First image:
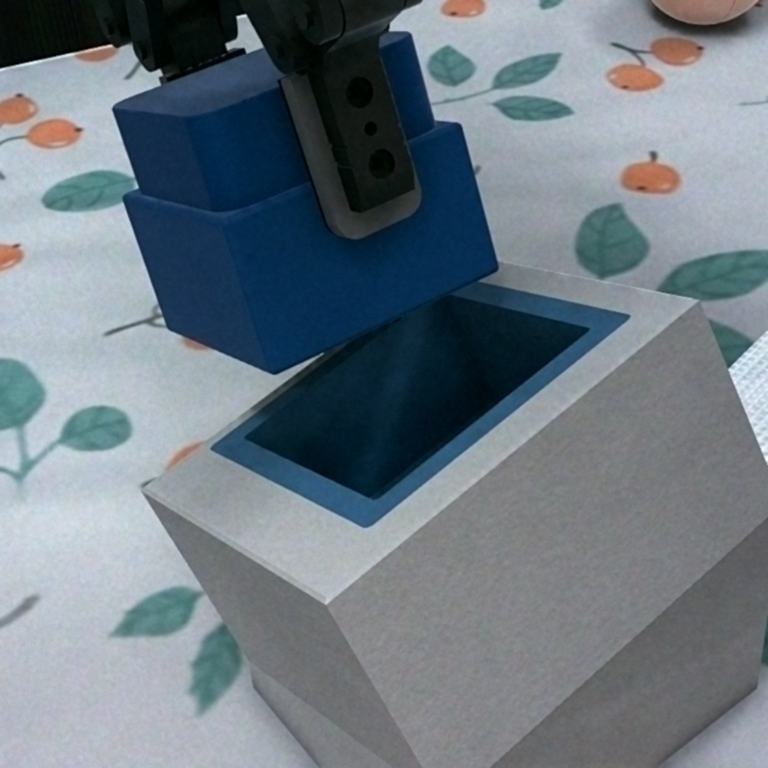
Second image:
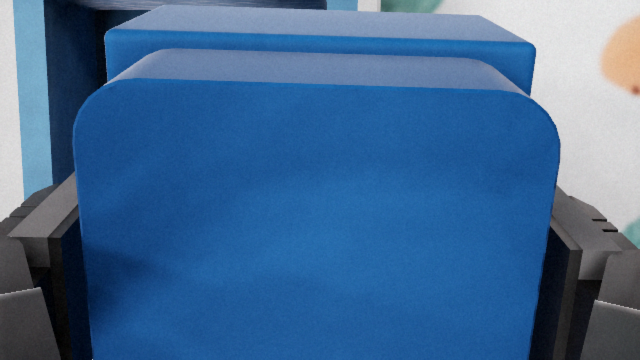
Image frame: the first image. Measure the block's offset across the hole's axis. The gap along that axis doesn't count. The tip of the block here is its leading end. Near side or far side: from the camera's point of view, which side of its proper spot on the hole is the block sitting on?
Far side
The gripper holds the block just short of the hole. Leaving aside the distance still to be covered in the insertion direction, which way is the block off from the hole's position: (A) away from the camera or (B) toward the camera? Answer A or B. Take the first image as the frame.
A
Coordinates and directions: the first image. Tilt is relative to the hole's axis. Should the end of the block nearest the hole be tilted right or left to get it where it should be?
right
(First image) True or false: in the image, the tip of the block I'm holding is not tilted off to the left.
False
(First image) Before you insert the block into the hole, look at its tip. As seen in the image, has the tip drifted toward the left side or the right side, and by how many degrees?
The left side, 11 degrees
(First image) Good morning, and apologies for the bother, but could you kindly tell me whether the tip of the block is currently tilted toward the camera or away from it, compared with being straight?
Toward
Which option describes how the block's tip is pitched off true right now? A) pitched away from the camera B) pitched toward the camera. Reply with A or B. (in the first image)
B
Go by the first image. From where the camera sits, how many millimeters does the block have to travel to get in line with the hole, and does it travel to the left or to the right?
7.8 mm, to the right
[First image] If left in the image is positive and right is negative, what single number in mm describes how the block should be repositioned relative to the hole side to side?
-7.8 mm
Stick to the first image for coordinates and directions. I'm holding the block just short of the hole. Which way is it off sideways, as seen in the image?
Left.
